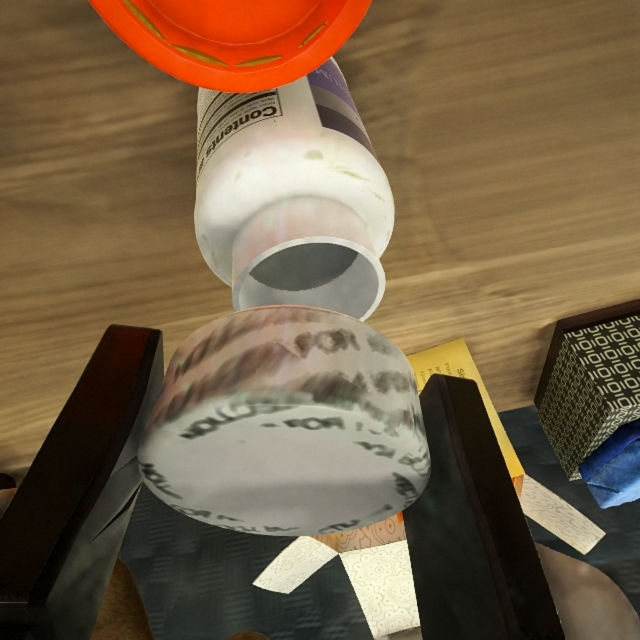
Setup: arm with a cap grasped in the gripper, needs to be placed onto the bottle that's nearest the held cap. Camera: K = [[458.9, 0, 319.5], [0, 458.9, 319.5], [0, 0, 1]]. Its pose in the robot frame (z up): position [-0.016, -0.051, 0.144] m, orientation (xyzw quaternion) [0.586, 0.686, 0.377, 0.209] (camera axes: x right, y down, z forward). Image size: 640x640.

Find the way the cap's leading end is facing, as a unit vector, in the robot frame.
[0.05, 0.19, -0.98]
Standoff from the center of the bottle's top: 23 mm
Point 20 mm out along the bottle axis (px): [326, 381]
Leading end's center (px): [293, 385]
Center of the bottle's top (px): [310, 297]
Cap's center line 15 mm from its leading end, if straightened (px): [306, 476]
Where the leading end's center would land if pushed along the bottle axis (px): [279, 286]
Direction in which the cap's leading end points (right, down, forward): [0.02, -0.71, 0.71]
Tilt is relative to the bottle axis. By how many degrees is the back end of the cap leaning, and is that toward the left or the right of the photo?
9.4°, toward the left.
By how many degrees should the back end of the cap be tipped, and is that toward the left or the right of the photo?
9.4°, toward the right.
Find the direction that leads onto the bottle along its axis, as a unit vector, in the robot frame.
[0.00, 0.00, -1.00]
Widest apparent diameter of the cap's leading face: 241 px
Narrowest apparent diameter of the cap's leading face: 147 px
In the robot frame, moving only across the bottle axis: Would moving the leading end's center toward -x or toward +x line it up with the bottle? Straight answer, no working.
+x
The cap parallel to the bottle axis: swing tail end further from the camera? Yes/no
Yes
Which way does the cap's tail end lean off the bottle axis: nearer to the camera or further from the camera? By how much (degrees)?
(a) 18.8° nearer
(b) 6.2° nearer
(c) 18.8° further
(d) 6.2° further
b
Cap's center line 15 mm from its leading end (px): [287, 473]
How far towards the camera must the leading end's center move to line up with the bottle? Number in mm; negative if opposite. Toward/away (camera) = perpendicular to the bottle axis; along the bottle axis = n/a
-5
